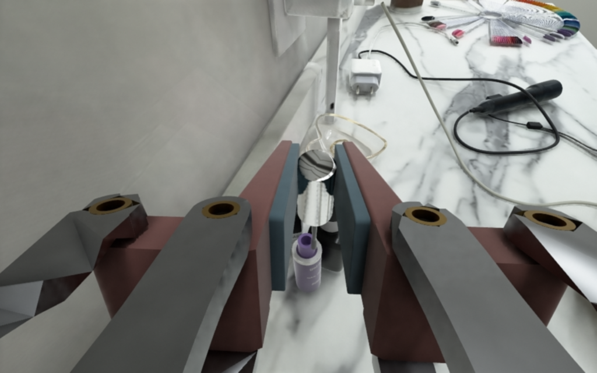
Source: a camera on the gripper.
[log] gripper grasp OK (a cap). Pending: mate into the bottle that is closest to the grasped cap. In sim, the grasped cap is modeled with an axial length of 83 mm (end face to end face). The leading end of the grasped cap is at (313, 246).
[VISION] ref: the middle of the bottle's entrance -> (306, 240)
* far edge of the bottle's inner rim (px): (306, 235)
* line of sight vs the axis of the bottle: 31 degrees
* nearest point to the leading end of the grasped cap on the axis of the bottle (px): (306, 239)
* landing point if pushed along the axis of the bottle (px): (313, 248)
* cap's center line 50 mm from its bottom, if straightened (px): (313, 194)
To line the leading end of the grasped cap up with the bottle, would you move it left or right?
left
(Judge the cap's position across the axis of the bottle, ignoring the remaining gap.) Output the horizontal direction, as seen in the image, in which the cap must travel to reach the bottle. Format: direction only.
left
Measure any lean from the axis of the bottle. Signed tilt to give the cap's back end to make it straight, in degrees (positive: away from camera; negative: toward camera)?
+9°
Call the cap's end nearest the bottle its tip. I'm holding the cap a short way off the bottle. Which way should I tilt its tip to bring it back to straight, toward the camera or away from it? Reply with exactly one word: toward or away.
toward
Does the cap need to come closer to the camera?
No.
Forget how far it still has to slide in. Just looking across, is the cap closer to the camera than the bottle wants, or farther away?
closer
